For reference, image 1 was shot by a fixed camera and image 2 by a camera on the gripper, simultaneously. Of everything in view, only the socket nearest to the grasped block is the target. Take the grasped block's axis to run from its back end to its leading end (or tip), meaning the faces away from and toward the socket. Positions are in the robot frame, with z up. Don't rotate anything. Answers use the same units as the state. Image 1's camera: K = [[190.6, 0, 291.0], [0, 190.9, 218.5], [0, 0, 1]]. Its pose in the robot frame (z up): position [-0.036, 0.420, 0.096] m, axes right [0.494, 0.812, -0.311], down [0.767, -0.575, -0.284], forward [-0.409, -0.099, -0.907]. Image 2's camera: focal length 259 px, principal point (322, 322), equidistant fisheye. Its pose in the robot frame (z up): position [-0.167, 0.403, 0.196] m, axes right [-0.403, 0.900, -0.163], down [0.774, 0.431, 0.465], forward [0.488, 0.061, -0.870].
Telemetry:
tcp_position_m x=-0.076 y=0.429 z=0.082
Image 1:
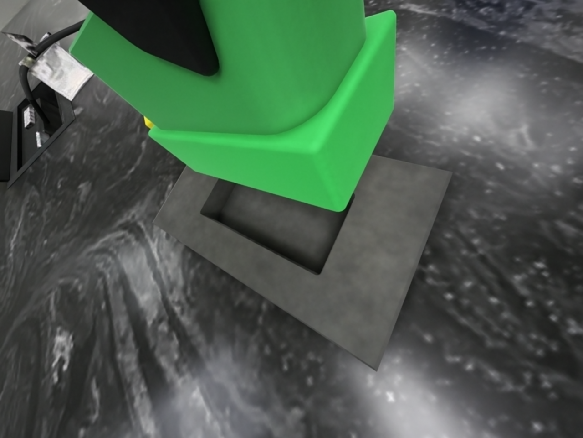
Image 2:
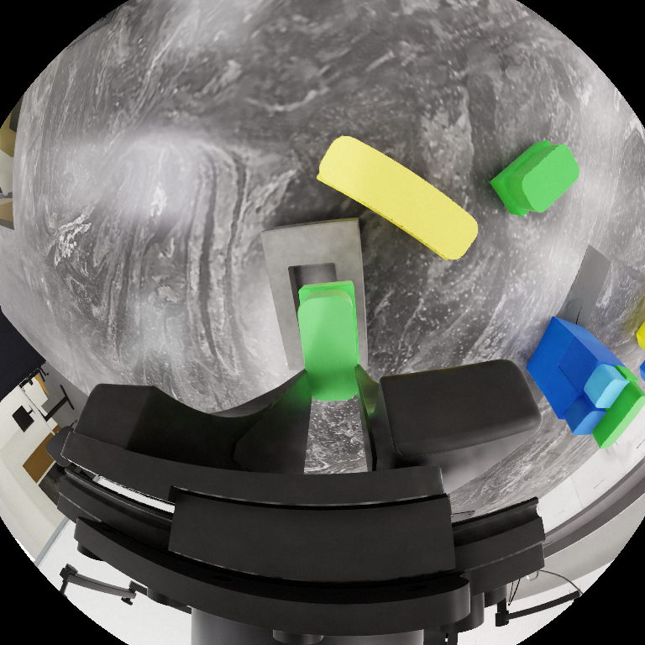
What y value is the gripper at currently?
0.429 m
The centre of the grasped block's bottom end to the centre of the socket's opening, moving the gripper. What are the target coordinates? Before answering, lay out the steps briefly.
Now at x=-0.076 y=0.429 z=0.082
Move by x=0.002 y=-0.015 z=-0.024
x: -0.076 + 0.002 = -0.074
y: 0.429 - 0.015 = 0.414
z: 0.082 - 0.024 = 0.058
=> x=-0.074 y=0.414 z=0.058
